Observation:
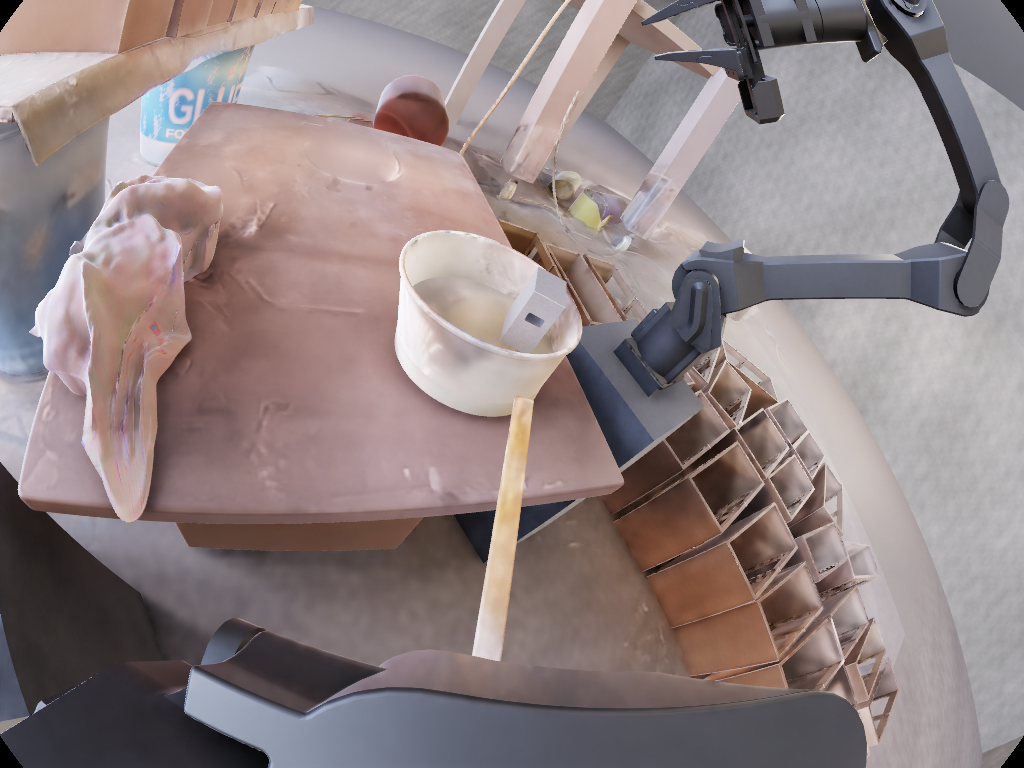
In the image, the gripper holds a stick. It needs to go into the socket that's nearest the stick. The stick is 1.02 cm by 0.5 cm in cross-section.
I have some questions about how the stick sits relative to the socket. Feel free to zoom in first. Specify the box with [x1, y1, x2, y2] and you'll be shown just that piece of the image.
[450, 300, 630, 480]
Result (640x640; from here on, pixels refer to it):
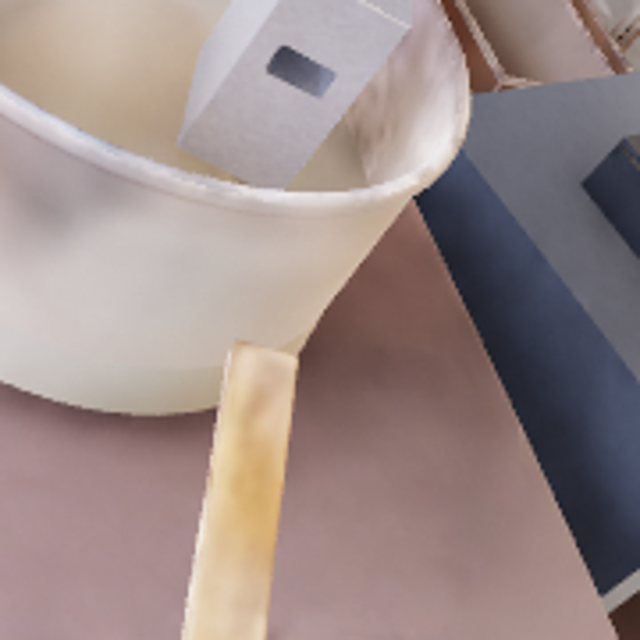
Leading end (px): (262, 356)
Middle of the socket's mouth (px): (300, 72)
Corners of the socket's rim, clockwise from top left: (281, 43), (339, 73), (319, 100), (262, 70)
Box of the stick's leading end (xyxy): [225, 336, 300, 376]
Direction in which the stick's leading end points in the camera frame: [0.12, -0.67, 0.73]
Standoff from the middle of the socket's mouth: 74.9 mm
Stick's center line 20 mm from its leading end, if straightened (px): (248, 457)
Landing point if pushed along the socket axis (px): (302, 72)
